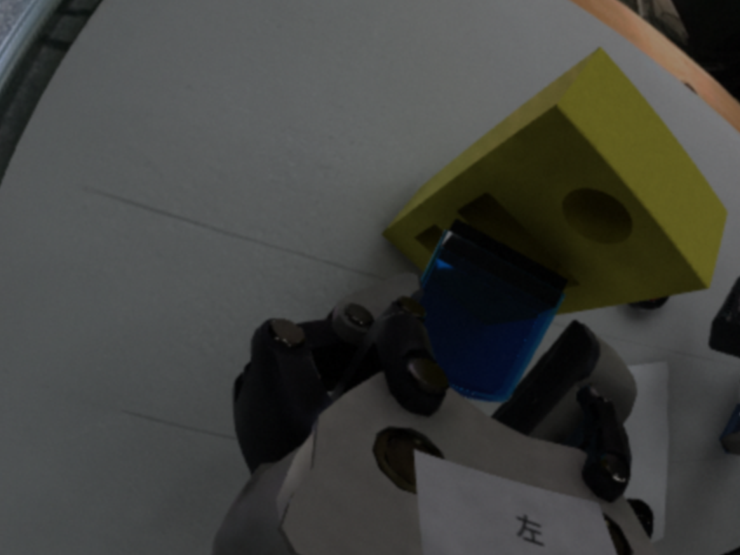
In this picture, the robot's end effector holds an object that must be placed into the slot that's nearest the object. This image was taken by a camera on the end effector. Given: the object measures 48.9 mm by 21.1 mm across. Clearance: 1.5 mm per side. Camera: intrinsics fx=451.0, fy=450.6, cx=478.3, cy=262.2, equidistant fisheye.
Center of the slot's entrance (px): (518, 247)
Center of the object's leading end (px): (508, 253)
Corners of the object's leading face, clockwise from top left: (456, 216), (569, 278), (553, 286), (450, 231)
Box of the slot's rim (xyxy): [455, 191, 581, 293]
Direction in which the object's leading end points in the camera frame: [0.45, -0.85, 0.28]
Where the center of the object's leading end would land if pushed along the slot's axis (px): (515, 241)
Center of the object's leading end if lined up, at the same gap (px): (510, 259)
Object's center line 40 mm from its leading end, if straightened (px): (453, 339)
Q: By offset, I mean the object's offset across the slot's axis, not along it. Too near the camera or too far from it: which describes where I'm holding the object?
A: Too near the camera.
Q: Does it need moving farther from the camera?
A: Yes.
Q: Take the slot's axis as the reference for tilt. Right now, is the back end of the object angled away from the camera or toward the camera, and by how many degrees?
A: Away from the camera, 12 degrees
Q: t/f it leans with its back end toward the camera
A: false
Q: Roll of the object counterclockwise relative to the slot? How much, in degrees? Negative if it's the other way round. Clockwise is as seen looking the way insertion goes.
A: 18
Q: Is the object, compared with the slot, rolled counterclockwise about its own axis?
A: Yes
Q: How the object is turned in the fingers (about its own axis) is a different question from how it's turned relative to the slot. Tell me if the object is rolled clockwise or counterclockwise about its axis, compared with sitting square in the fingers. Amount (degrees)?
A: Counterclockwise, 8 deg
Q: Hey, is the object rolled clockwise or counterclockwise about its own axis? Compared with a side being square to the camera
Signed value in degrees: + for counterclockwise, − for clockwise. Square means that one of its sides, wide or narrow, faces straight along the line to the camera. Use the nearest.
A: -6
